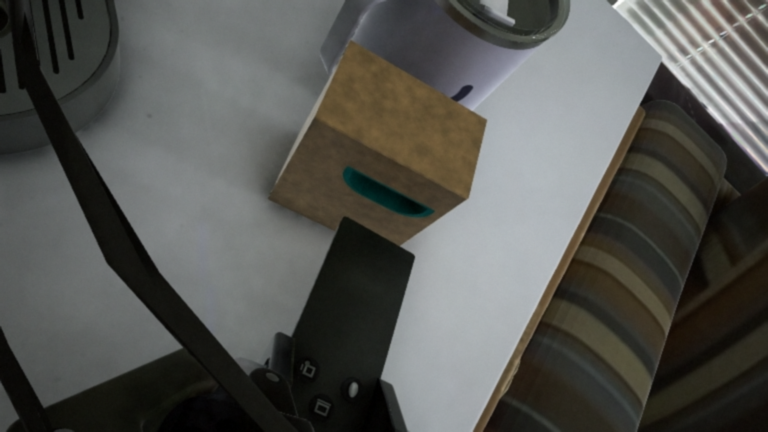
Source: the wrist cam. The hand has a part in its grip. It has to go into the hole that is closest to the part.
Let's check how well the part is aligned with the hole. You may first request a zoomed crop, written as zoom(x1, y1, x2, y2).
zoom(190, 72, 550, 432)
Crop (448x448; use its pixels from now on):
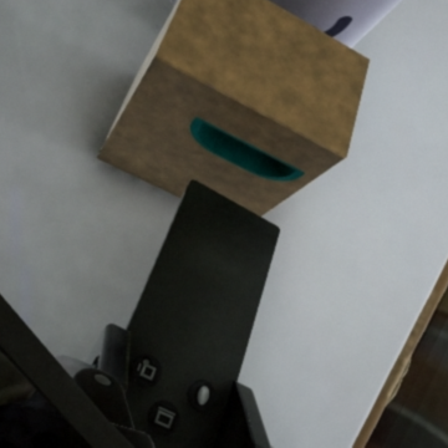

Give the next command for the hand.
Tilt the part's rear end 9° to the far side, pivoting on its leading end. Shift the part 0.002 m left and 0.011 m to the near side. Then push it straight in.
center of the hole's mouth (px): (242, 154)
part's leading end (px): (229, 211)
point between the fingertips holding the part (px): (165, 383)
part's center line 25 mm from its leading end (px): (209, 267)
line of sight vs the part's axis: 54°
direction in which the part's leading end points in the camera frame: [0.27, -0.73, 0.63]
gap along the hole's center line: 0.018 m
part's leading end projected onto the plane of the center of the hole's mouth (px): (242, 170)
